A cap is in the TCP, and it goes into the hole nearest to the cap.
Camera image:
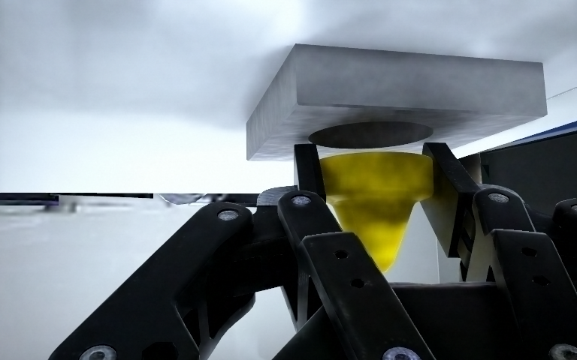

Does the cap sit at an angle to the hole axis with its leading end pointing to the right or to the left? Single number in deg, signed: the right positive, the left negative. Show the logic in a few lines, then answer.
Leading end at (371, 162)
30 mm back along its center line: (374, 255)
If it were straight, that would be at (375, 255)
The difference has a component of 1.2 px to the left
At about 3.19 px/mm, that's 1.2 / 3.19 = 0.4 mm
Its tail end leans asin(0.4 / 30) = 1° that way, so its leading end points to the right
=> 1

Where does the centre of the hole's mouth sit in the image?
(369, 136)

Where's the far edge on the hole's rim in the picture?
(370, 148)

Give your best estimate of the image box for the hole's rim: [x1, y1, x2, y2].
[308, 121, 433, 148]

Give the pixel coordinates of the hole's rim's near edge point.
(368, 121)

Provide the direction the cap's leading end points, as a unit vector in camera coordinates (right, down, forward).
[-0.01, -0.99, 0.13]

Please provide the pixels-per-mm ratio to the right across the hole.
3.1

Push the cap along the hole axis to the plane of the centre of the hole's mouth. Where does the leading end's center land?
(370, 138)

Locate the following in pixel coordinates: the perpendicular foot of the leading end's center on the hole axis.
(370, 161)
